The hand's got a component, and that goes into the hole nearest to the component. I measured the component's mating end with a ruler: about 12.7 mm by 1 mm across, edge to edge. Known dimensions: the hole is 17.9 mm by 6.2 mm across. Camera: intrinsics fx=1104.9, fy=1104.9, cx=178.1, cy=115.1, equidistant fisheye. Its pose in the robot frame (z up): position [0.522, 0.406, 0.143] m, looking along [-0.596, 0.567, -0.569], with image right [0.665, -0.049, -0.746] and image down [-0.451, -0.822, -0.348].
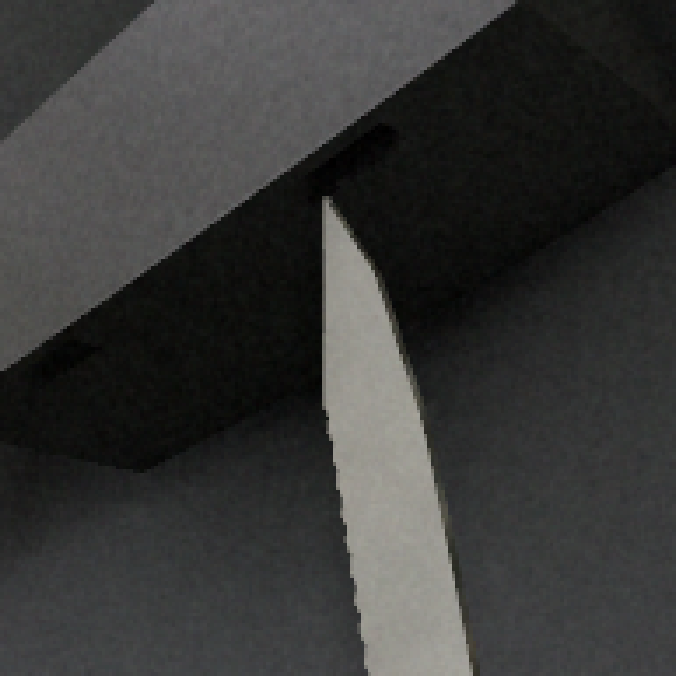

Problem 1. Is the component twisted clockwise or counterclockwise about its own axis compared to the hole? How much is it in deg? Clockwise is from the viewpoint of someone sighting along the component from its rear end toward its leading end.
15° counterclockwise

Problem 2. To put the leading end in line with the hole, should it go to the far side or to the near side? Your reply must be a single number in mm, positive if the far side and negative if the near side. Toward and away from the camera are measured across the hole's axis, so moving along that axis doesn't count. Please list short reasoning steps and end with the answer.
Leading end at (327, 197), hole at (344, 167)
Gap along the axis ≈ 6.2 mm
Pushed straight in, it lands at (317, 156)
Its miss has a component of 16.7 px to the near side
Scale that way ≈ 4.51 px/mm
Offset = 16.7 / 4.51 = 3.7 mm
=> 3.7

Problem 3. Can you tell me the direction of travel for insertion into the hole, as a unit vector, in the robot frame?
[-0.10, 0.99, 0.00]

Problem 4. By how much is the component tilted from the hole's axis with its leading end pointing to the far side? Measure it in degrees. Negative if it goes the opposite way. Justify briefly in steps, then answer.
If it were straight, the component would be seen about 57° from end-on
It's seen about 53° from end-on
Its rear end leans 57 - 53 = 4° to the near side, so its leading end points to the far side
=> 4

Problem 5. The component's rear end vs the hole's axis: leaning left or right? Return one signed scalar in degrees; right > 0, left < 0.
-1

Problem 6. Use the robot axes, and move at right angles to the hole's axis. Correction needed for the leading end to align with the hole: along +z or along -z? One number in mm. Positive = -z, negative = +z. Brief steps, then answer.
Move right ≈ 3.0 mm, along [0.82, 0.09, -0.56]
Move to the far side ≈ 3.7 mm, along [-0.56, -0.06, -0.83]
z: 3.0 × -0.56 + 3.7 × -0.83 = -4.8 mm
=> 4.8

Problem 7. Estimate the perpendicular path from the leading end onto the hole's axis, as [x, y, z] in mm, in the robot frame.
[0.4, 0.0, -4.7]

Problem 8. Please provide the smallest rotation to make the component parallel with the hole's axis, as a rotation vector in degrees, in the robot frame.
[4, 0, -1]

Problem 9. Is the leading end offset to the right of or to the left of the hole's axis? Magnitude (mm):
3.0 mm left

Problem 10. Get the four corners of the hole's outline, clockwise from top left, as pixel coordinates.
(278, 194), (381, 121), (412, 138), (310, 208)

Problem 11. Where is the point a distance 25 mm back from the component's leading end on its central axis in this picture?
(362, 376)

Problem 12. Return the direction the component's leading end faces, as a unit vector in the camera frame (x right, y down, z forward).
[-0.08, -0.74, 0.67]

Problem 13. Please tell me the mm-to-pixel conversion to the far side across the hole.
4.4

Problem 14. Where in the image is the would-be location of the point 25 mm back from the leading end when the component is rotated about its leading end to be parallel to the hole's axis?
(370, 380)
